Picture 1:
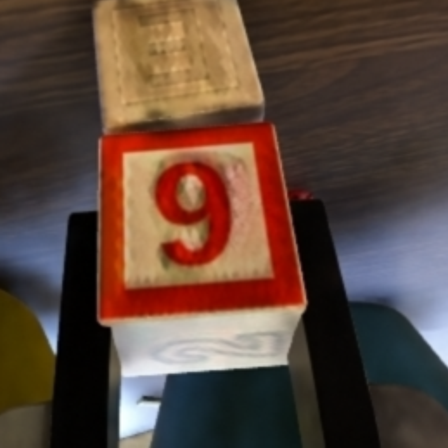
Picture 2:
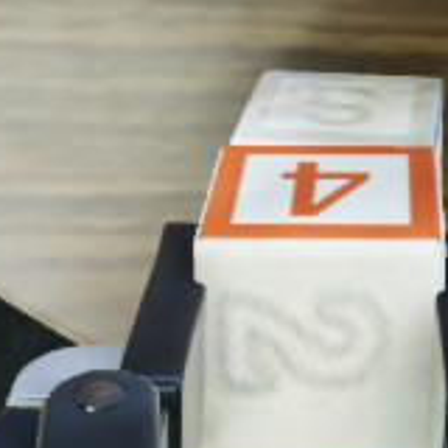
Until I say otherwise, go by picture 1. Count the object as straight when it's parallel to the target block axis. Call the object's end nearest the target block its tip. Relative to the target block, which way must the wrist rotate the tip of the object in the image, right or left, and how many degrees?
Left, 5 degrees
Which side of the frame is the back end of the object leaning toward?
Left
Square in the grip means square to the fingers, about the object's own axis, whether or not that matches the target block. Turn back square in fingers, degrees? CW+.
+2°
